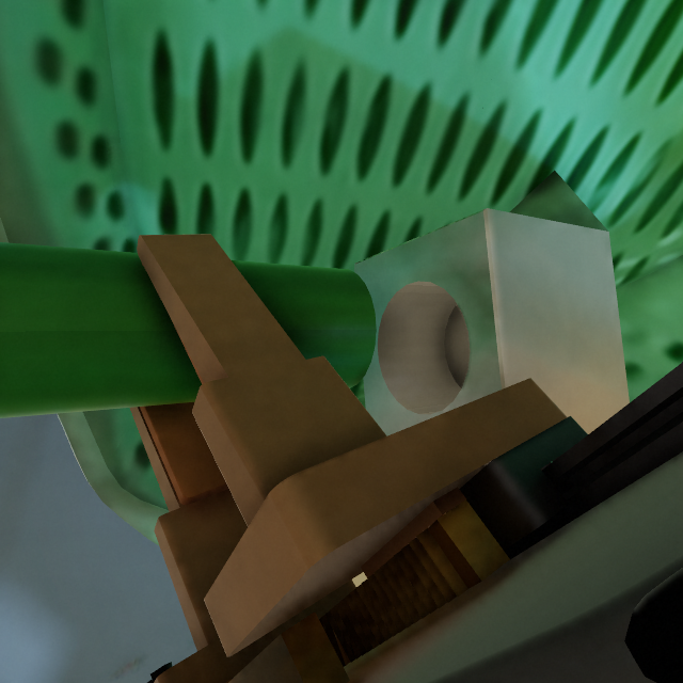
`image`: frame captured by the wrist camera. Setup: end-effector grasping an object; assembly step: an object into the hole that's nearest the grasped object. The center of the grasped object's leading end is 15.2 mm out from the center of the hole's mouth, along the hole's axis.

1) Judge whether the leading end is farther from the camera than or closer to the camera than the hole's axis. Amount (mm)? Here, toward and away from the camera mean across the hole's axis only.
Farther, 12.0 mm

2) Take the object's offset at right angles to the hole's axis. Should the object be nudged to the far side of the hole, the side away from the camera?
No

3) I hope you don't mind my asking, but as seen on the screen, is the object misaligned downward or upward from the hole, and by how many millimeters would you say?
Upward, 5.3 mm

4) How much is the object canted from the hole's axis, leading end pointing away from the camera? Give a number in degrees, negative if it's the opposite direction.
-1.0

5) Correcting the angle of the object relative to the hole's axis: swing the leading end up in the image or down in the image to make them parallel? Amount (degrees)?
Up, 0.6°

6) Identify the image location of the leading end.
(340, 329)

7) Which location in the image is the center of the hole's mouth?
(418, 348)

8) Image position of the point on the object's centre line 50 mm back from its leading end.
(124, 330)

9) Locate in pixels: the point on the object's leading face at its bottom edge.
(341, 389)

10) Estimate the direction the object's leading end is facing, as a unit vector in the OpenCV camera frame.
[0.84, -0.02, 0.54]

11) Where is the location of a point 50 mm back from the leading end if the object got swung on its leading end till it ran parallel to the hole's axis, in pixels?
(125, 332)

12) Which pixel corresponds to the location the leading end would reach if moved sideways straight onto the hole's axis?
(369, 350)

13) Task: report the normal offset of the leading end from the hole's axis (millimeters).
13.1 mm
